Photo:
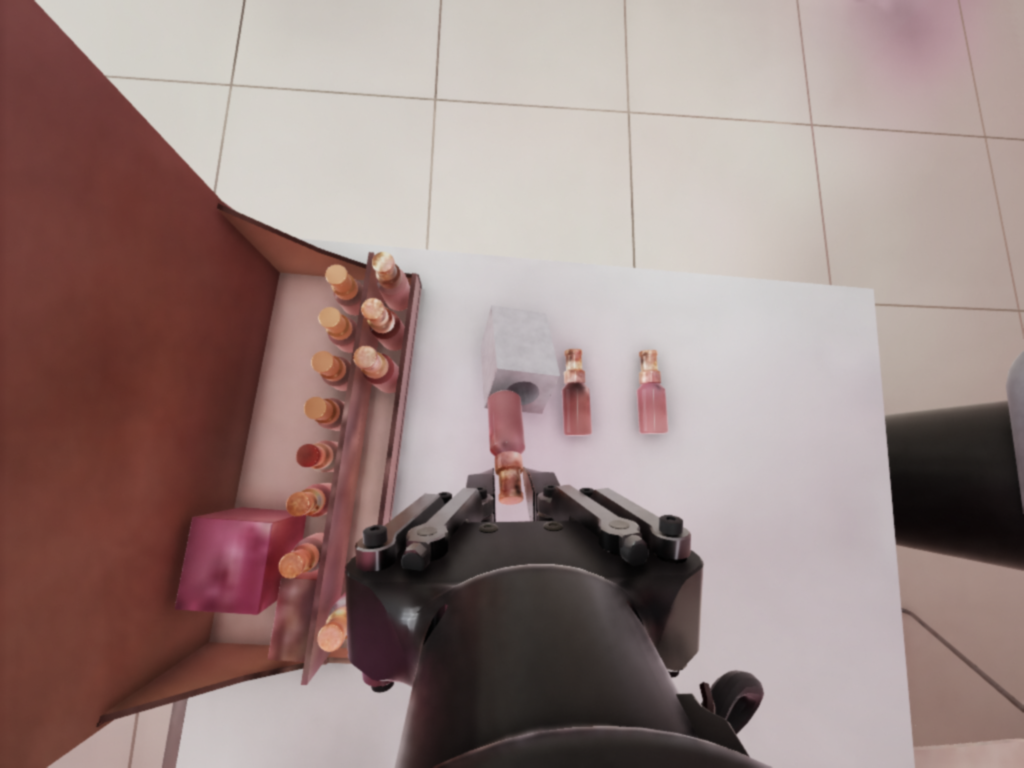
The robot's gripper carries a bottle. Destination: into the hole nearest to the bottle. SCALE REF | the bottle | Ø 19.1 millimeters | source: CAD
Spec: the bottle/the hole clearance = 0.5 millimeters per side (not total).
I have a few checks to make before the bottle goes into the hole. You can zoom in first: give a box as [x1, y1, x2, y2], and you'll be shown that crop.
[390, 380, 590, 580]
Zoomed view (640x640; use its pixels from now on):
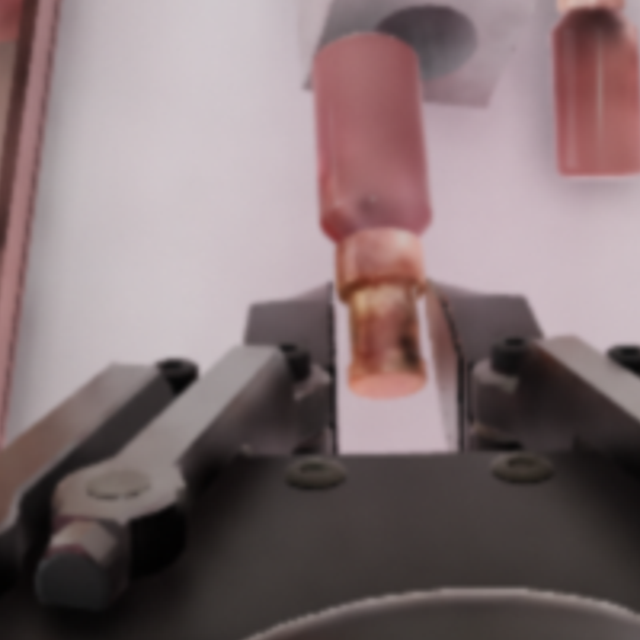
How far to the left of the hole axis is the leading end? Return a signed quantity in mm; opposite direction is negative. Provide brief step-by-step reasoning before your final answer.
Leading end at [364, 57], hole at [422, 43]
Gap along the axis ≈ 4.3 mm
Pushed straight in, it lands at [363, 39]
Its miss has a component of 59.0 px to the left
Scale that way ≈ 5.56 px/mm
Offset = 59.0 / 5.56 = 10.6 mm
Answer: 10.6
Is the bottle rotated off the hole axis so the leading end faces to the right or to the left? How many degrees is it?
2 degrees right
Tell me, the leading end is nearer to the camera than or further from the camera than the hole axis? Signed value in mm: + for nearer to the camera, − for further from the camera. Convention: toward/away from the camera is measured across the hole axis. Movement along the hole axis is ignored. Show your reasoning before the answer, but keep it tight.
Leading end at [364, 57], hole at [422, 43]
Gap along the axis ≈ 4.3 mm
Pushed straight in, it lands at [363, 39]
Its miss has a component of 11.3 px nearer to the camera
Scale that way ≈ 3.73 px/mm
Offset = 11.3 / 3.73 = 3.0 mm
Answer: 3.0
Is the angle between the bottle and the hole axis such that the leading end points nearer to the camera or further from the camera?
Nearer
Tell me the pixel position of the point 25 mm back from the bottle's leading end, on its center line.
[374, 185]
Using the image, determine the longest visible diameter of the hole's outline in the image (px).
111
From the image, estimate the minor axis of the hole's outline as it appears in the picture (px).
75
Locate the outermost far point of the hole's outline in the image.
[426, 80]
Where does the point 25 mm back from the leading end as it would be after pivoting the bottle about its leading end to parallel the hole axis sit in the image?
[375, 170]
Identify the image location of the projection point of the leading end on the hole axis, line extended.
[425, 61]
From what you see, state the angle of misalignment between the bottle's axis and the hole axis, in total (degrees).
11
